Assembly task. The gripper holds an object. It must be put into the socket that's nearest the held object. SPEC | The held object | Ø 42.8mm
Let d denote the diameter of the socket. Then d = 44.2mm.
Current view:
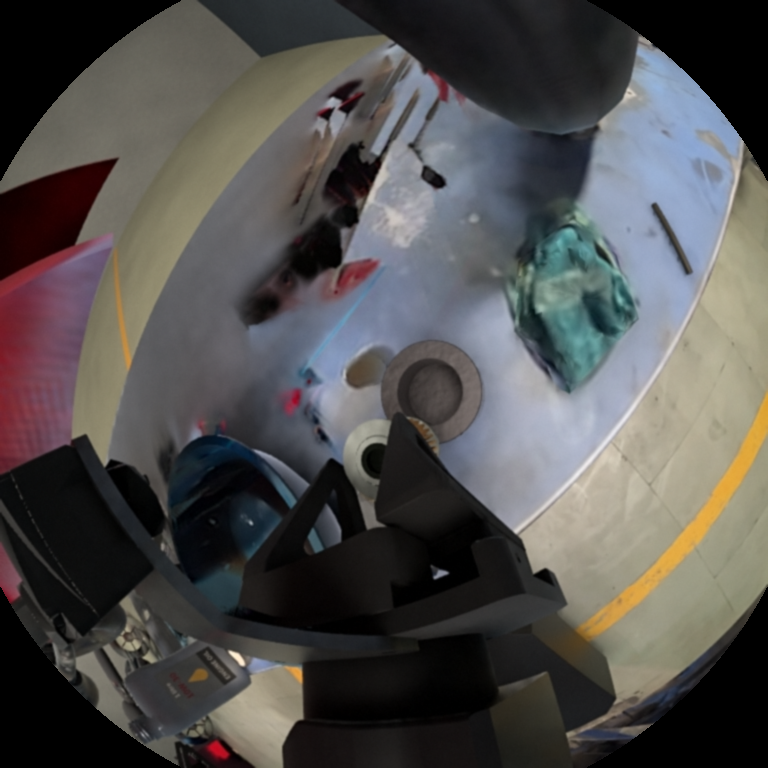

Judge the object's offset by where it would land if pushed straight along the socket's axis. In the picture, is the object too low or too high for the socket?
It's too low in the picture.

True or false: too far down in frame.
True

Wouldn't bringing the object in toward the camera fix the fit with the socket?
Yes

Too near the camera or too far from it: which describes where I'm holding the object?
Too far from it.
